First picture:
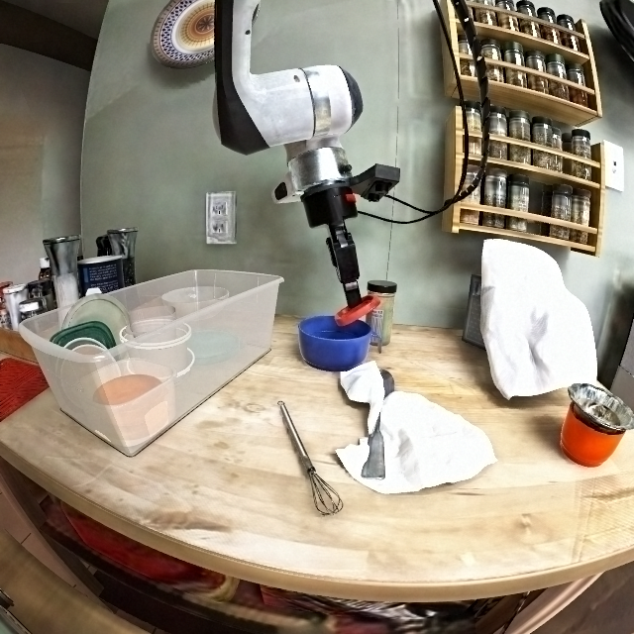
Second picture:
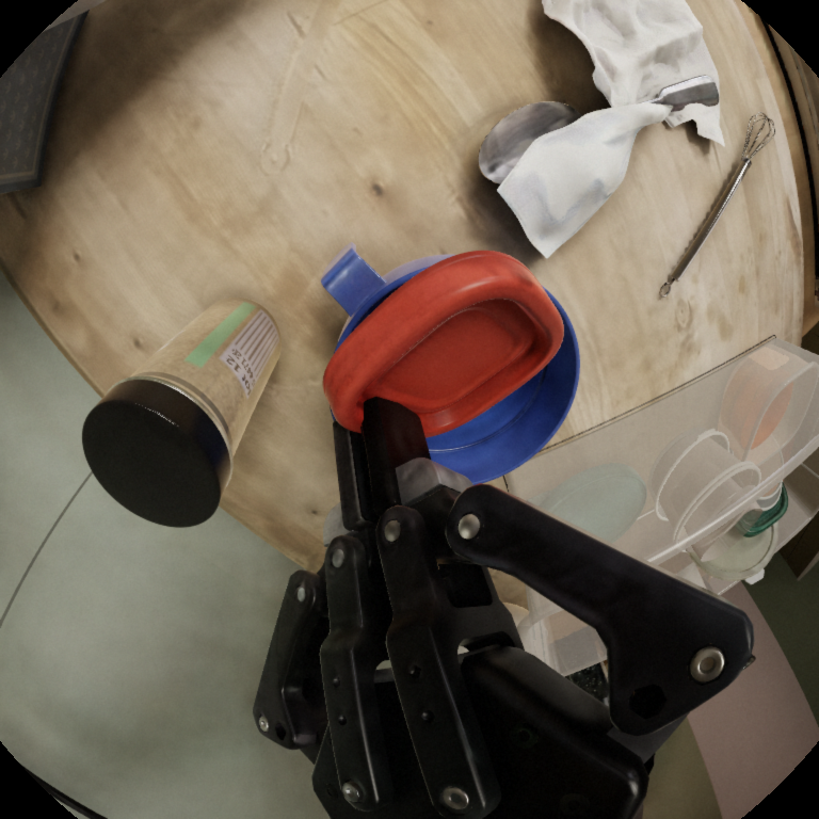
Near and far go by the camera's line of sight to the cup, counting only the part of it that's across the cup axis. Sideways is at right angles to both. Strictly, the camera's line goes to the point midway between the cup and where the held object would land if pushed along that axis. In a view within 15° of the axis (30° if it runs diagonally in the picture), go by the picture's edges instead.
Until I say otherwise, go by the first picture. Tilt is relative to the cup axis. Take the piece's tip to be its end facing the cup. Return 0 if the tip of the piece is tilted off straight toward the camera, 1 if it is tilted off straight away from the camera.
0
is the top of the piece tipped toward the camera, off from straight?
no
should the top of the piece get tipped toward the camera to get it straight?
yes
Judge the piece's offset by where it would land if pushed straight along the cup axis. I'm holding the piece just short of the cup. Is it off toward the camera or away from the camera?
It's off toward the camera.
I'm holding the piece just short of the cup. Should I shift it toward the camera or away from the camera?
I should shift it away from the camera.
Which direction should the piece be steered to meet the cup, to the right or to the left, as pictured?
It should be steered to the left.
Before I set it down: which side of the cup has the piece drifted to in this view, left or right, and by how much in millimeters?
Right, 31 millimeters
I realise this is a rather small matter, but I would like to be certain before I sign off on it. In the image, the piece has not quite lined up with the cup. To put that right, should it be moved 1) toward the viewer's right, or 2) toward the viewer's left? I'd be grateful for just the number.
2
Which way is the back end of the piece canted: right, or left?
It's canted left.
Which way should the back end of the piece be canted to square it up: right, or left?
It should be canted right.
